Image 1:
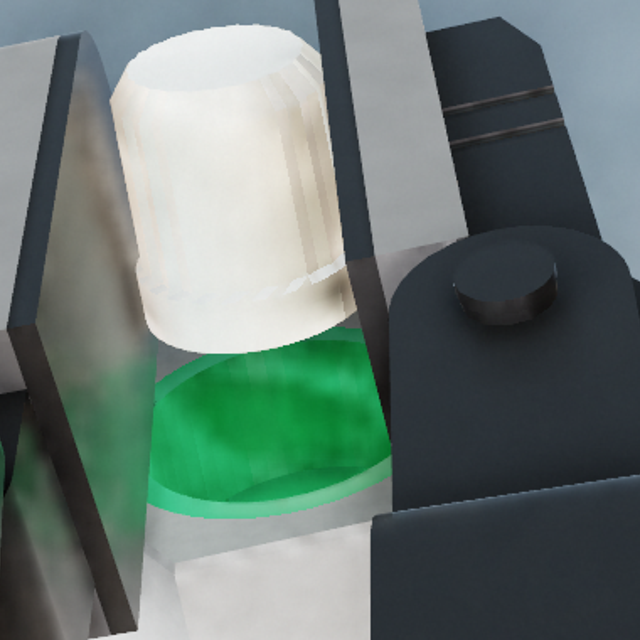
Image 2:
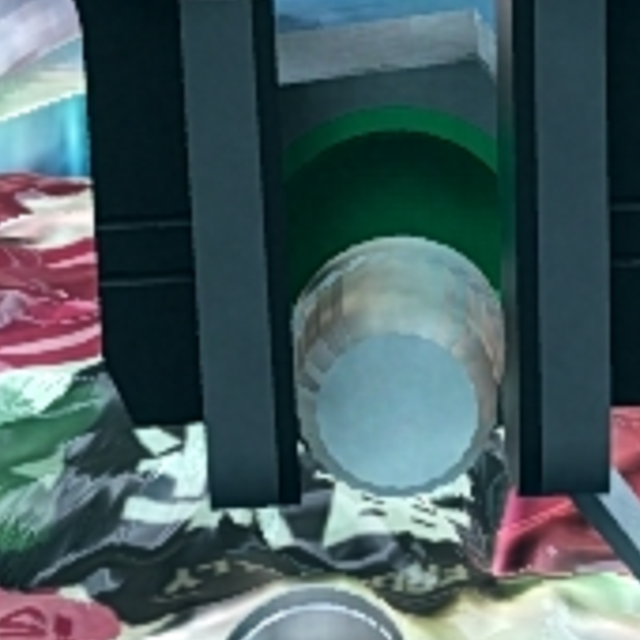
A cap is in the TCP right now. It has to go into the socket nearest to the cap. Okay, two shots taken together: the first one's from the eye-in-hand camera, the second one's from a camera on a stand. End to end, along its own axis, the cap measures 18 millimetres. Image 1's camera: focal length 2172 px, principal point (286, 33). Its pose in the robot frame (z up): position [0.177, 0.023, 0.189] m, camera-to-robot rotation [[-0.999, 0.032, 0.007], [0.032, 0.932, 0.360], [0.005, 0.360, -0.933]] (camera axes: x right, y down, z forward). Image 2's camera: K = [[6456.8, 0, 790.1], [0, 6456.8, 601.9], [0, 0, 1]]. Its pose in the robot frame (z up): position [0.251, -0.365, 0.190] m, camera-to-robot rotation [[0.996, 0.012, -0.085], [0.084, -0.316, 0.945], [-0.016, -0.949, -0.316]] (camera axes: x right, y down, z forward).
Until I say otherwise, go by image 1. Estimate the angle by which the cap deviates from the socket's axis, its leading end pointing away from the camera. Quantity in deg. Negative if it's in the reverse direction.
-1
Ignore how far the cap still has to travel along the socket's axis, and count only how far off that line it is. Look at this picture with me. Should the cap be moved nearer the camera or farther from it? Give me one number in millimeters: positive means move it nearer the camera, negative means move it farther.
+4.2 mm
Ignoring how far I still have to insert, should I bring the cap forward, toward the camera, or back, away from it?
I should bring it forward.
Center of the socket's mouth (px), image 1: (283, 416)
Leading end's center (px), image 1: (261, 296)
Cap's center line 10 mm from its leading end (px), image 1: (236, 163)
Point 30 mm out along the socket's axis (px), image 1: (197, 7)
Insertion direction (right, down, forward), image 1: [0.18, 0.92, 0.36]
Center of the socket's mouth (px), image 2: (392, 257)
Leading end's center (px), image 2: (397, 337)
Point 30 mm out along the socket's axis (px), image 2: (393, 369)
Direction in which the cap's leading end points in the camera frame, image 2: [-0.05, -0.34, 0.94]
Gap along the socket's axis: 7.1 mm
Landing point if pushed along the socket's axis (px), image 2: (396, 311)
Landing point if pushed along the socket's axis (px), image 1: (280, 385)
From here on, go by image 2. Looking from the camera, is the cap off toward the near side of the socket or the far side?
Far side
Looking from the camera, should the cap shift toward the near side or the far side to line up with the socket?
Near side
